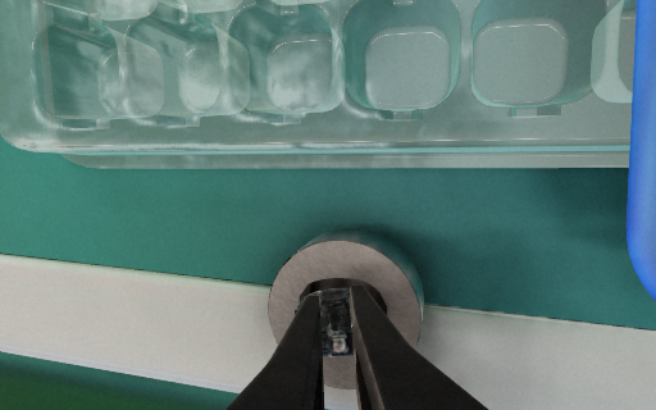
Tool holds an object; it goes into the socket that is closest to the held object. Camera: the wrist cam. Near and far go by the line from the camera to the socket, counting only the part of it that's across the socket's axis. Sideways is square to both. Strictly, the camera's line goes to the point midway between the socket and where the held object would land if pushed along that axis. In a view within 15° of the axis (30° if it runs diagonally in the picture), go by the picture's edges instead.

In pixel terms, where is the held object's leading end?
(337, 322)

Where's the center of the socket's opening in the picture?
(341, 316)

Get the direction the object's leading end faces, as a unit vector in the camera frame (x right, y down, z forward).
[-0.02, -0.25, 0.97]

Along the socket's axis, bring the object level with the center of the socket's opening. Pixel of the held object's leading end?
(340, 317)

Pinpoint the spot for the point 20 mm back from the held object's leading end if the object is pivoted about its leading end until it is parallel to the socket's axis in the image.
(319, 353)

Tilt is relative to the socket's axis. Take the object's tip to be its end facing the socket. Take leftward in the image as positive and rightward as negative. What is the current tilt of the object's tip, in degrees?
16°

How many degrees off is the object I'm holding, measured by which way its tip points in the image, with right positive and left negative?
-16°

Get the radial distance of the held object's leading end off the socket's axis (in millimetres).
0 mm
